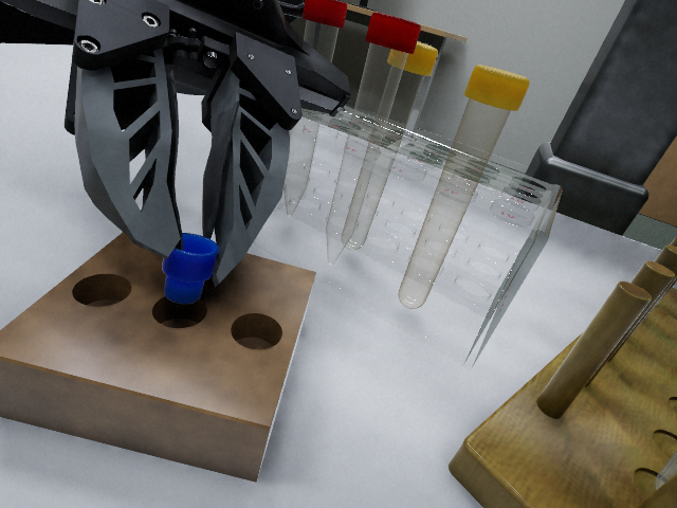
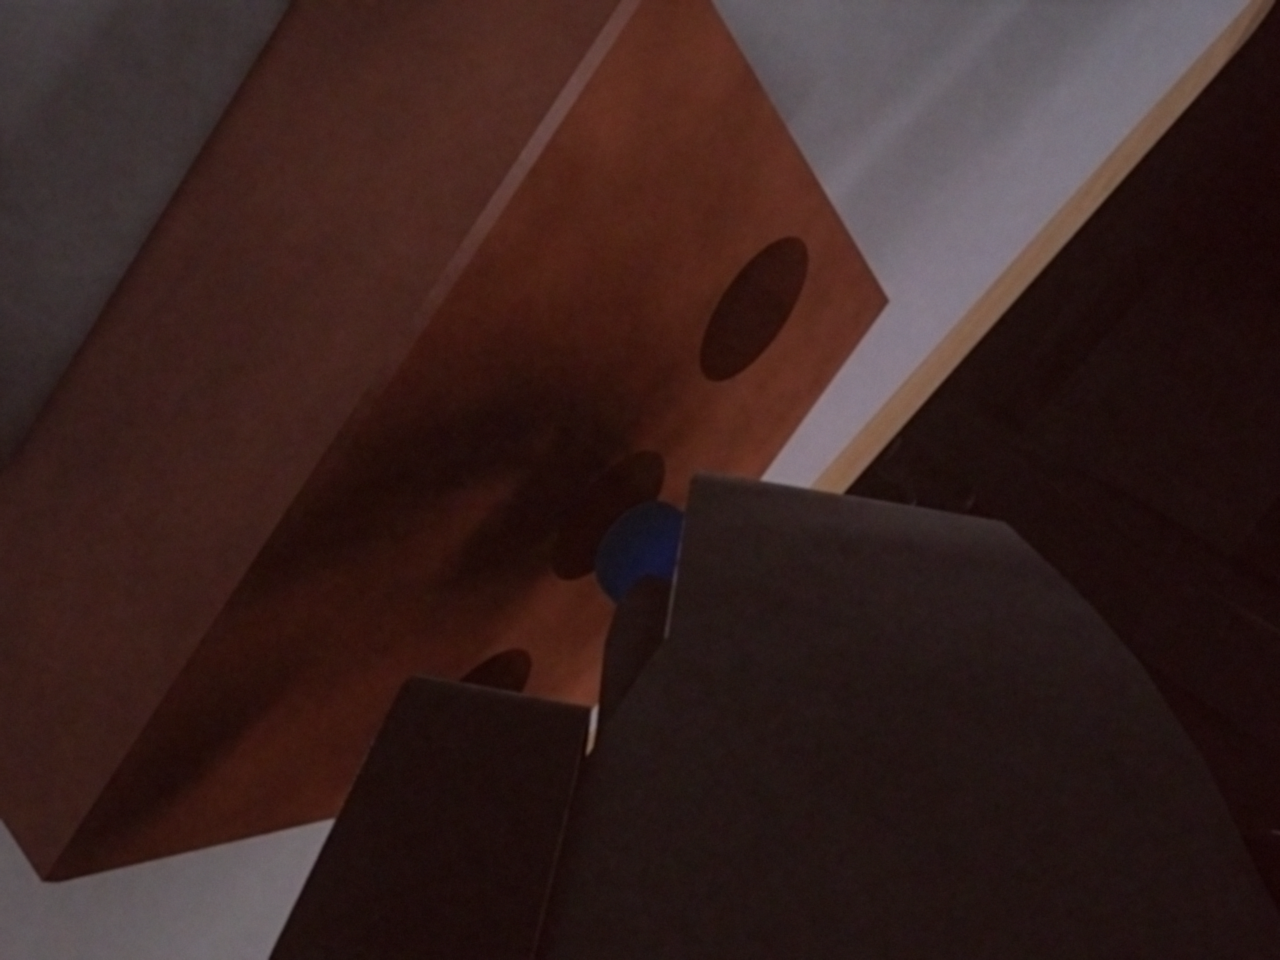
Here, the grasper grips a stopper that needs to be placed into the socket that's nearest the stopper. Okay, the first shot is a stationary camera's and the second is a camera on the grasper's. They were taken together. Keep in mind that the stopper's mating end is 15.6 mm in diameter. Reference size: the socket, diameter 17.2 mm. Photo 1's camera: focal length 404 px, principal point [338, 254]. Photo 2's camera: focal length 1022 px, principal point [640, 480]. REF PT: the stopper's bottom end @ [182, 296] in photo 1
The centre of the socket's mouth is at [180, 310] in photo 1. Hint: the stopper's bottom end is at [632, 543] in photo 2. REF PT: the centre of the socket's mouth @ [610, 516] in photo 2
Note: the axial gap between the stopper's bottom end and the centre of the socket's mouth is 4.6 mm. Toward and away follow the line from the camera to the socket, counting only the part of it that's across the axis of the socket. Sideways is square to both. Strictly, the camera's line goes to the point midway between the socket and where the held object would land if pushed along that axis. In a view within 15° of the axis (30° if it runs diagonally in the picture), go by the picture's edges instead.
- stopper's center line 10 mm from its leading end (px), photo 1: [187, 270]
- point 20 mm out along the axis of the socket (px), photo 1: [182, 261]
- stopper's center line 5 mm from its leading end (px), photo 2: [664, 569]
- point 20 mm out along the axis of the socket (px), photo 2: [751, 633]
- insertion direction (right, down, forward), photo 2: [-0.71, -0.57, 0.41]
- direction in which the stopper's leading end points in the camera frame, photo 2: [-0.65, -0.49, 0.58]
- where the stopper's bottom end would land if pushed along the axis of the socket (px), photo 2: [601, 517]
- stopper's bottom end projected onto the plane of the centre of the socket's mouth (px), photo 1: [181, 306]
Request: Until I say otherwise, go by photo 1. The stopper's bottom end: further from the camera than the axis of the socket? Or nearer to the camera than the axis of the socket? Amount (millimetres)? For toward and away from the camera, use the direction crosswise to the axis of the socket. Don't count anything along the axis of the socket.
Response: further, 1.7 mm
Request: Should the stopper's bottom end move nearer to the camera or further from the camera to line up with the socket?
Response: nearer
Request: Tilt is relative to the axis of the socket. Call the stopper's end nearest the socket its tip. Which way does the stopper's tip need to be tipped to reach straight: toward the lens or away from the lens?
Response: Away from the lens, by 9°.
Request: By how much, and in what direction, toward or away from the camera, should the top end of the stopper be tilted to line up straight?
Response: 9° toward the camera
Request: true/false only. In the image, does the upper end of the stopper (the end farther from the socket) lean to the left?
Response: false
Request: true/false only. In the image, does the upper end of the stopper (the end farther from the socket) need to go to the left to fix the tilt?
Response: true
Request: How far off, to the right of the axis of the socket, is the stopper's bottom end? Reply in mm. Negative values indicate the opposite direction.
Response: 0.3
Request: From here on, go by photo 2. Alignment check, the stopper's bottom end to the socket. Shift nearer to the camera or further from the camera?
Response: further
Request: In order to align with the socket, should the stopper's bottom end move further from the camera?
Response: yes
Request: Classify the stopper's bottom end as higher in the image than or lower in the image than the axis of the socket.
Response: lower
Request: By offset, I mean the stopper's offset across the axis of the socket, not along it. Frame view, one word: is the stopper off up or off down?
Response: down
